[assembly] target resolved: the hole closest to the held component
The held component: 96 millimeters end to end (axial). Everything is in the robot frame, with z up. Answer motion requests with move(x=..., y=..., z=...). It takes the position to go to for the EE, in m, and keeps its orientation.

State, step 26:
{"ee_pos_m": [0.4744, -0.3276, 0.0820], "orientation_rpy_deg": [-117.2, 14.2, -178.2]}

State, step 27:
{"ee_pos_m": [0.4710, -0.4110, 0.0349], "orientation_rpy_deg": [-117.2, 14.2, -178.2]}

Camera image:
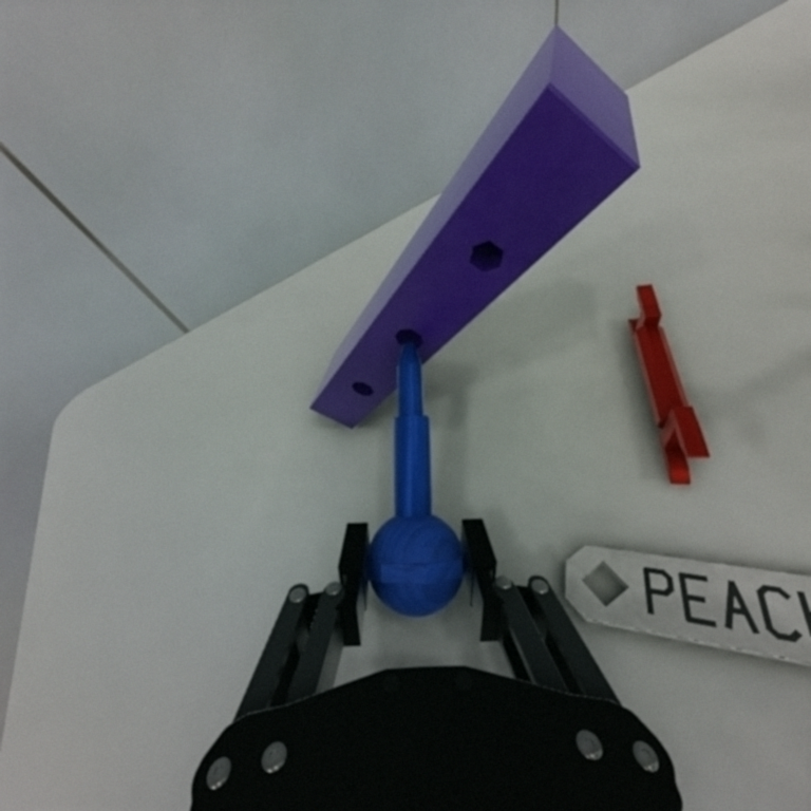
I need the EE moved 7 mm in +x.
move(x=0.4780, y=-0.4110, z=0.0349)
